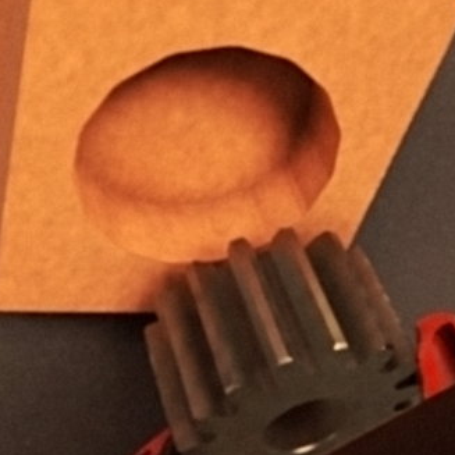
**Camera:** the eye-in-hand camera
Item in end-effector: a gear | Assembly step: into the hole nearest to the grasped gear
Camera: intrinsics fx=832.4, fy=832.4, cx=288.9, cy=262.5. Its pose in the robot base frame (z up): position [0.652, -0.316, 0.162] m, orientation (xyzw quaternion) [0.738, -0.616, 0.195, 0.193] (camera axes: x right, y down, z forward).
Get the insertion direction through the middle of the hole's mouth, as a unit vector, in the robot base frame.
[0.68, 0.00, -0.73]
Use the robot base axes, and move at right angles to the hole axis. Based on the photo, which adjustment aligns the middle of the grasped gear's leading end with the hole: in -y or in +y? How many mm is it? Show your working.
Move right ≈ -0.1 mm, along [0.47, -0.76, 0.44]
Move away from the camera ≈ -29.8 mm, along [-0.56, -0.65, -0.52]
y: -0.1 × -0.76 + -29.8 × -0.65 = 19.4 mm
=> +y, 19.4 mm
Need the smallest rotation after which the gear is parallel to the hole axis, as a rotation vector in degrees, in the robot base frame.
[-3, 1, -2]
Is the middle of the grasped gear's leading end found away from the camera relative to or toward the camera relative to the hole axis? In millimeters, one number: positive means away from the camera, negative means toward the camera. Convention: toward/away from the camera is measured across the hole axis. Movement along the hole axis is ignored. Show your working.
Leading end at [260, 310], hole at [211, 166]
Gap along the axis ≈ 7.0 mm
Pushed straight in, it lands at [251, 282]
Its miss has a component of 121.8 px away from the camera
Scale that way ≈ 4.08 px/mm
Offset = 121.8 / 4.08 = 29.9 mm
=> 29.9
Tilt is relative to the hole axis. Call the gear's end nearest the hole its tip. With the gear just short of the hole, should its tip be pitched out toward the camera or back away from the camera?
Back away from the camera
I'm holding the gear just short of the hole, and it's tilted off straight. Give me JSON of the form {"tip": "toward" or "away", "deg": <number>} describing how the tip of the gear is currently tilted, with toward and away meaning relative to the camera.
{"tip": "toward", "deg": 3}
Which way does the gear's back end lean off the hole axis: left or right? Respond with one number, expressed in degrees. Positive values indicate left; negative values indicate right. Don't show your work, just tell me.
-2
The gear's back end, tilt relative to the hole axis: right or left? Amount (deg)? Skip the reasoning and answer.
right, 2°
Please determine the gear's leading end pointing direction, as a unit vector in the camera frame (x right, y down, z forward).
[-0.32, -0.72, 0.62]
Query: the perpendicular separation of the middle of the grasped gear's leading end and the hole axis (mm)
29.8 mm
